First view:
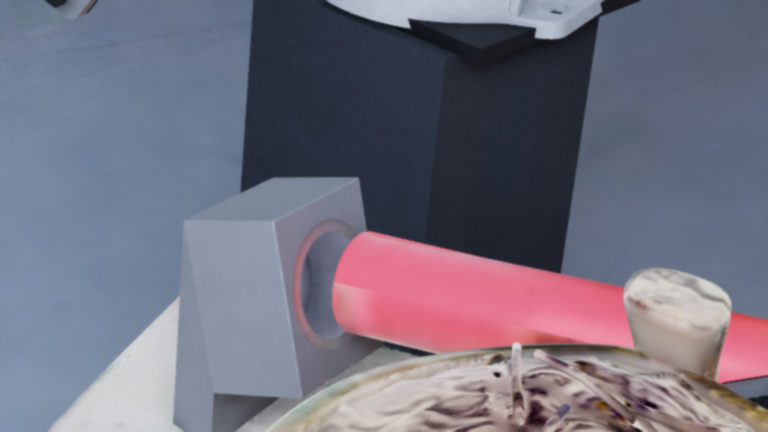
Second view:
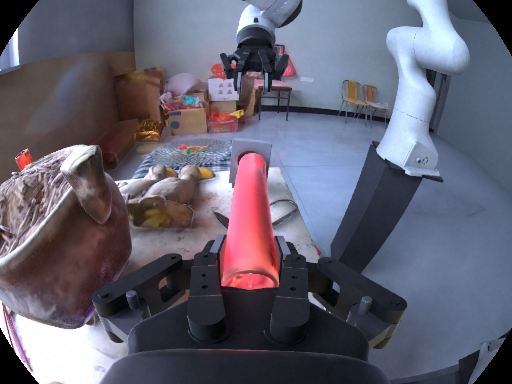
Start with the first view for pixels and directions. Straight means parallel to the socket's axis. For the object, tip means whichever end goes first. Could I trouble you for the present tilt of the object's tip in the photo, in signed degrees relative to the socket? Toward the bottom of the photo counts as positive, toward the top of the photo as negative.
-10°

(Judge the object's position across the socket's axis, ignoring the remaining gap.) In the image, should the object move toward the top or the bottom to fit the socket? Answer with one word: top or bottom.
bottom

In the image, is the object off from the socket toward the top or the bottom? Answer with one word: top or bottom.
top

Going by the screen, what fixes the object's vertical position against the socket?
Bring it lower

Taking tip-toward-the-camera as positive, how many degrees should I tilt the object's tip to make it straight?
-5 degrees

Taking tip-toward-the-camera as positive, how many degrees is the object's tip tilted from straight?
5 degrees

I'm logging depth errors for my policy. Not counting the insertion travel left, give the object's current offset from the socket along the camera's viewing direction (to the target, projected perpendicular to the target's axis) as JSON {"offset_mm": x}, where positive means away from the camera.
{"offset_mm": 3.4}
